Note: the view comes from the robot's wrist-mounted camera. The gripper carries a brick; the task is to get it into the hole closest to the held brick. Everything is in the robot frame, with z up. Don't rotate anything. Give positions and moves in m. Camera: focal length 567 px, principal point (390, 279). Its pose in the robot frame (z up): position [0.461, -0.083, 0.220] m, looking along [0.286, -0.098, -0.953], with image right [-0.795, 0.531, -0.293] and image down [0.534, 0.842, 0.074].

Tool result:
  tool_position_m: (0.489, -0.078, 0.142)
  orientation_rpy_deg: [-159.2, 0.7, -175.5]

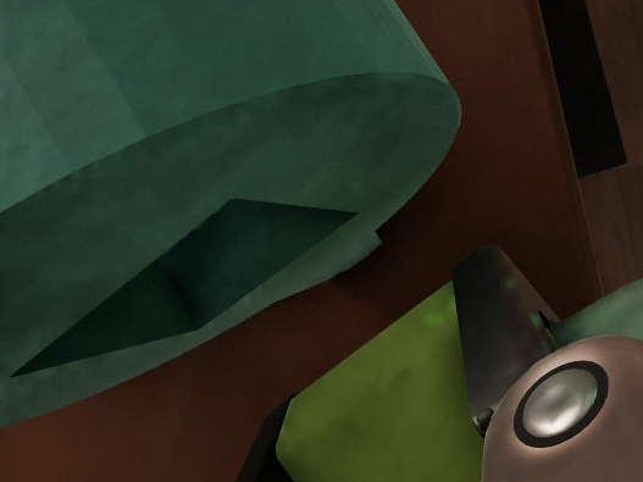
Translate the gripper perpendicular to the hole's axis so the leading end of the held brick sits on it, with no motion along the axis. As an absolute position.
(0.504, -0.078, 0.150)
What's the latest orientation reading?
[-159.2, 0.7, -175.5]
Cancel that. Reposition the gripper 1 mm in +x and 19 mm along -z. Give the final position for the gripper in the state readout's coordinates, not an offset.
(0.490, -0.078, 0.123)
